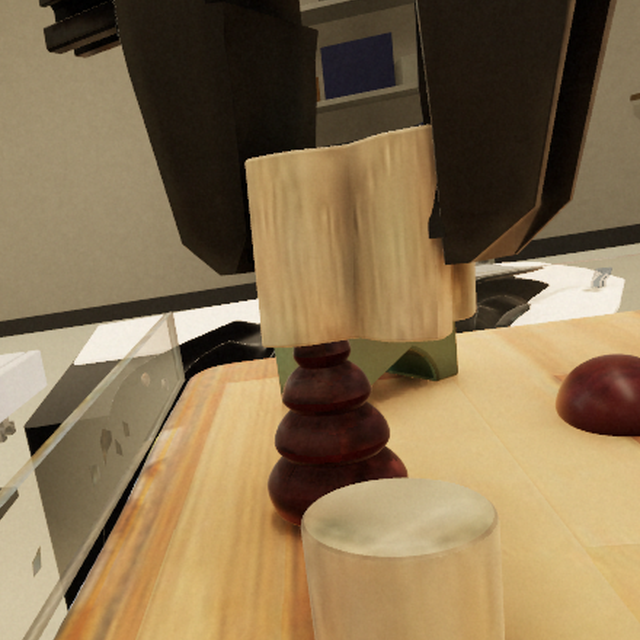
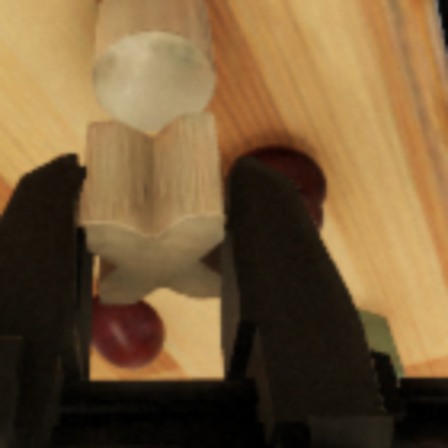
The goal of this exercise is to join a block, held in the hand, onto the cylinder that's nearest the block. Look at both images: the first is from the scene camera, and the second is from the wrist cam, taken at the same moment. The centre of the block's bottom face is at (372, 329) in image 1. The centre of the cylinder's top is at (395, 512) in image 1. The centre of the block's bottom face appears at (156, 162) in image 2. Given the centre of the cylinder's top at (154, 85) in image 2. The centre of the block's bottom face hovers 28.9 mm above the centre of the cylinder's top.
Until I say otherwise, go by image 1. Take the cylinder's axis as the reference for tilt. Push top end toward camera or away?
toward

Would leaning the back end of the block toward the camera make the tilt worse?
No

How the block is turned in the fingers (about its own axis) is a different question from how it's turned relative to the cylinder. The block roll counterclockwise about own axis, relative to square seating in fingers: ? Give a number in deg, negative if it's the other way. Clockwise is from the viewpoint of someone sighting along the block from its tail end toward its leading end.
6.6

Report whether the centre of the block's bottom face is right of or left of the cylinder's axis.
Left

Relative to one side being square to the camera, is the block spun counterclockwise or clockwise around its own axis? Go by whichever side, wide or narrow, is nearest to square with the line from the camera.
Clockwise

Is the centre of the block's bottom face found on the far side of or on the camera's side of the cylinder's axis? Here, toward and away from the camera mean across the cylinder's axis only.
Camera's side

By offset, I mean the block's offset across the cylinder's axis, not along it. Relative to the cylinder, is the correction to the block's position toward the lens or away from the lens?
Away from the lens

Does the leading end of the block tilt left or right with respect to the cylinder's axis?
Left
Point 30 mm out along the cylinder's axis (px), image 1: (378, 319)
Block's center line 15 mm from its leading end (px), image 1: (366, 220)
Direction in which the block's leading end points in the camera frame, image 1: [0.13, 0.96, 0.23]
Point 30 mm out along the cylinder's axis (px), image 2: (155, 172)
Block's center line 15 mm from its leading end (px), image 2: (157, 222)
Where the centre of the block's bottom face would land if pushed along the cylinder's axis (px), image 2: (155, 79)
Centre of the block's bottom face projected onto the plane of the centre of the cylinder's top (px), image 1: (389, 516)

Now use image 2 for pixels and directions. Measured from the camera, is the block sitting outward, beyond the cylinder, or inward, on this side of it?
Inward

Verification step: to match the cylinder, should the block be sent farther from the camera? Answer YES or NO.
YES
